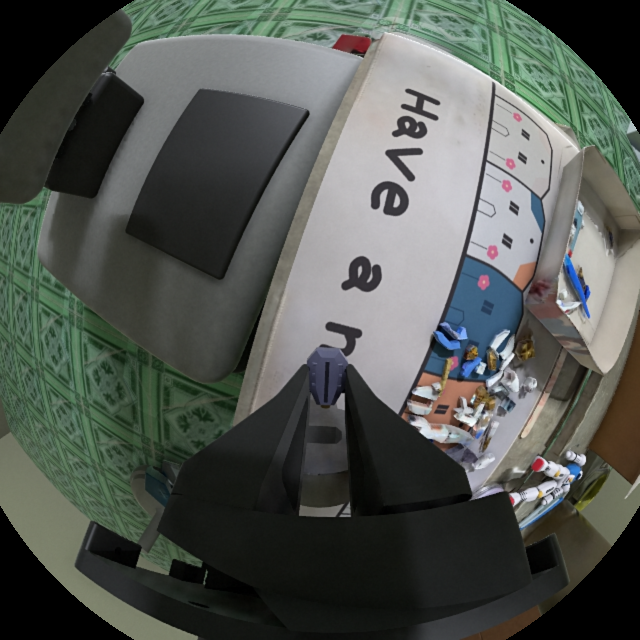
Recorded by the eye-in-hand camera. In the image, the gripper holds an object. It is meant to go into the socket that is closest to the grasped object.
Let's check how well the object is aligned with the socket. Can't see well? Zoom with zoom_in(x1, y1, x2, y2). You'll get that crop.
zoom_in(260, 330, 420, 490)
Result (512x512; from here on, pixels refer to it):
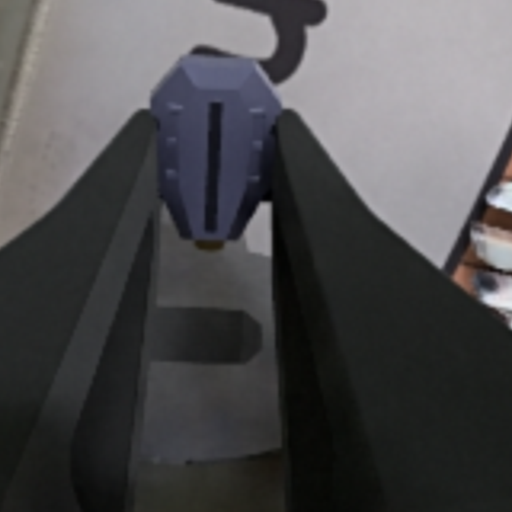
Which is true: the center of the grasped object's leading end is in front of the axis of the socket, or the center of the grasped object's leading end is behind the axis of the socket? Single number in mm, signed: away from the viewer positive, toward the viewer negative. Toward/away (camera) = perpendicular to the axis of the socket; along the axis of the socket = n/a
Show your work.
Leading end at (209, 242), socket at (192, 333)
Gap along the axis ≈ 19.0 mm
Pushed straight in, it lands at (204, 344)
Its miss has a component of 9.7 px toward the viewer
Scale that way ≈ 3.65 px/mm
Offset = 9.7 / 3.65 = 2.7 mm
=> -2.7
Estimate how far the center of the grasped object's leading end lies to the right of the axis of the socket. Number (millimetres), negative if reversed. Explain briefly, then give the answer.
Leading end at (209, 242), socket at (192, 333)
Gap along the axis ≈ 19.0 mm
Pushed straight in, it lands at (204, 344)
Its miss has a component of 12.2 px to the right
Scale that way ≈ 6.3 px/mm
Offset = 12.2 / 6.3 = 1.9 mm
=> 1.9
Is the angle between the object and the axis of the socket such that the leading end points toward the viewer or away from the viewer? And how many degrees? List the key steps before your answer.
Leading end at (209, 242)
20 mm back along its center line: (215, 120)
If it were straight, that would be at (215, 118)
The difference has a component of 1.7 px toward the viewer
At about 2.62 px/mm, that's 1.7 / 2.62 = 0.6 mm
Its back end leans asin(0.6 / 20) = 2° that way, so its leading end points away from the viewer
=> 2 degrees away
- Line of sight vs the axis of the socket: 54 degrees
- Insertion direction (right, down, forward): [-0.03, 0.98, 0.19]
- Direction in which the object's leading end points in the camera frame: [-0.03, 0.97, 0.22]
